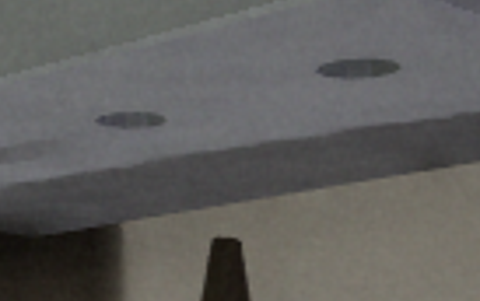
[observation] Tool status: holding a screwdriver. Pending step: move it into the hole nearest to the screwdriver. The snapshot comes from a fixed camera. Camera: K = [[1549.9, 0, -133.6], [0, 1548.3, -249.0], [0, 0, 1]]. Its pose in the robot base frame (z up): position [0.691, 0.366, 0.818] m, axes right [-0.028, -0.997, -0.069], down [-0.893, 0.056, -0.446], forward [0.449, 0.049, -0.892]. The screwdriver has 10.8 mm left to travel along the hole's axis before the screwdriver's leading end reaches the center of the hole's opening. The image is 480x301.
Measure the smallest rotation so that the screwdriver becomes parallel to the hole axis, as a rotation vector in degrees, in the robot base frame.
[0, -7, 7]
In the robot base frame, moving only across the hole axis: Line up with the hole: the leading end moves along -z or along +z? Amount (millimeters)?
-z, 2 mm
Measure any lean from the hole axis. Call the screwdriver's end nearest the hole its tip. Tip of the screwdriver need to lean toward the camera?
Yes
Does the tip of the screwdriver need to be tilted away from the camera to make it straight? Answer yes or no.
no
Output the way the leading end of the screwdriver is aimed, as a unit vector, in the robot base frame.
[0.98, -0.15, -0.12]
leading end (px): (226, 240)
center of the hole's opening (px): (131, 120)
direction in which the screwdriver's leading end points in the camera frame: [0.13, -0.83, 0.54]
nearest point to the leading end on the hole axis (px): (139, 245)
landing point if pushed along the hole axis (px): (215, 114)
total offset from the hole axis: 7 mm
